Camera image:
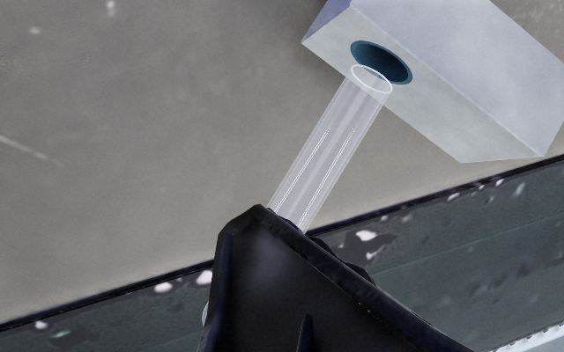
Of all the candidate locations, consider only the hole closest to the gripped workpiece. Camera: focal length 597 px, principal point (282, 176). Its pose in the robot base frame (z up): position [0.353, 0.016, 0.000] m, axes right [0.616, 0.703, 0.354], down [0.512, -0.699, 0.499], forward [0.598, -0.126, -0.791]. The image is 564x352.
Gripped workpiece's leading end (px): (371, 78)
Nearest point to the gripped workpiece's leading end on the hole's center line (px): (375, 72)
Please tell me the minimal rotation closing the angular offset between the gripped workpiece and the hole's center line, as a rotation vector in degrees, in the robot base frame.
[-1, 0, -1]
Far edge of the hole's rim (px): (374, 73)
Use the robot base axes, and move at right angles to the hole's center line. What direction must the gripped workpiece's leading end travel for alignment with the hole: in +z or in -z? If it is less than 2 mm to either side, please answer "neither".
+z
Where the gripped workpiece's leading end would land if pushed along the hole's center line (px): (377, 69)
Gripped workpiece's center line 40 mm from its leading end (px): (291, 209)
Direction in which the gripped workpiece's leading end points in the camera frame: [0.52, -0.84, 0.16]
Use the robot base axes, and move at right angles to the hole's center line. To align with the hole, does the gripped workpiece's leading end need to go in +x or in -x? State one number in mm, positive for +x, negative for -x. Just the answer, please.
-3.1
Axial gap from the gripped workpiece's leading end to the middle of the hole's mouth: 2.8 mm
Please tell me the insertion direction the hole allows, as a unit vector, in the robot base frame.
[0.00, 0.93, -0.37]
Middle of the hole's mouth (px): (380, 63)
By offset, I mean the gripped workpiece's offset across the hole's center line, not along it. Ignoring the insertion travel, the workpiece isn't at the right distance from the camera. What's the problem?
It's too far from the camera.
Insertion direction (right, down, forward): [0.52, -0.83, 0.17]
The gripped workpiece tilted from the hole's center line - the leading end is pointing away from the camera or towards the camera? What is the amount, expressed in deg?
Towards, 1.0°
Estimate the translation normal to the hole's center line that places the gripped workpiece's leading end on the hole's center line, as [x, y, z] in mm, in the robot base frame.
[-3.1, 1.3, 3.3]
